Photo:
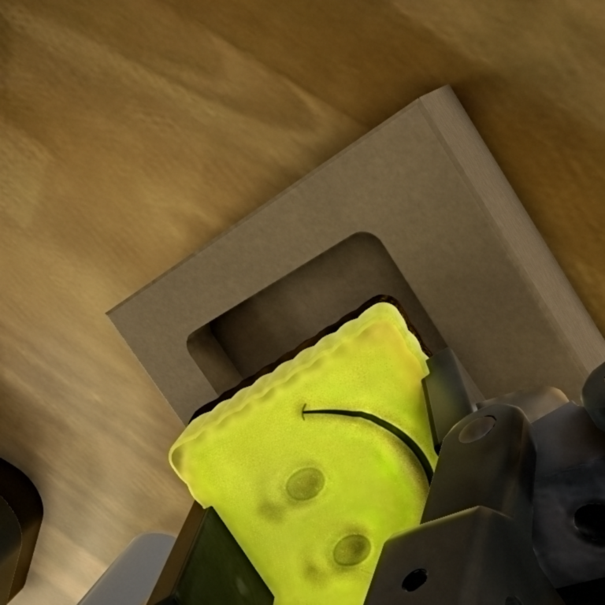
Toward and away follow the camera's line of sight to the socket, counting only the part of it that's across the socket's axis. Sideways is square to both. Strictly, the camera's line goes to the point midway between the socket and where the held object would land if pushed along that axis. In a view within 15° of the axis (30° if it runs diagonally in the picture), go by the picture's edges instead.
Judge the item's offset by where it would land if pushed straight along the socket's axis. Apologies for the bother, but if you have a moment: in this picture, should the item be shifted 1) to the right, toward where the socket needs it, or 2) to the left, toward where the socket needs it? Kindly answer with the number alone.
2

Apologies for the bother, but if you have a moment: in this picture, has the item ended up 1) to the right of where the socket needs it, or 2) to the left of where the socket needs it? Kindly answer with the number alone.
1

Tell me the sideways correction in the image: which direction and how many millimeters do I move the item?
Left, 9.9 mm

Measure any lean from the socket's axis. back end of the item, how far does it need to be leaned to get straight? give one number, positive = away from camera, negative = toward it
+16.1°

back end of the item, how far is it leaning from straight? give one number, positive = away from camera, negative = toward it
-16.1°

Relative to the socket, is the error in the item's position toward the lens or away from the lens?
Away from the lens

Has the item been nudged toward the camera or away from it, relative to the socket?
Away from it

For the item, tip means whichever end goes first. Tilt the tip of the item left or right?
Right
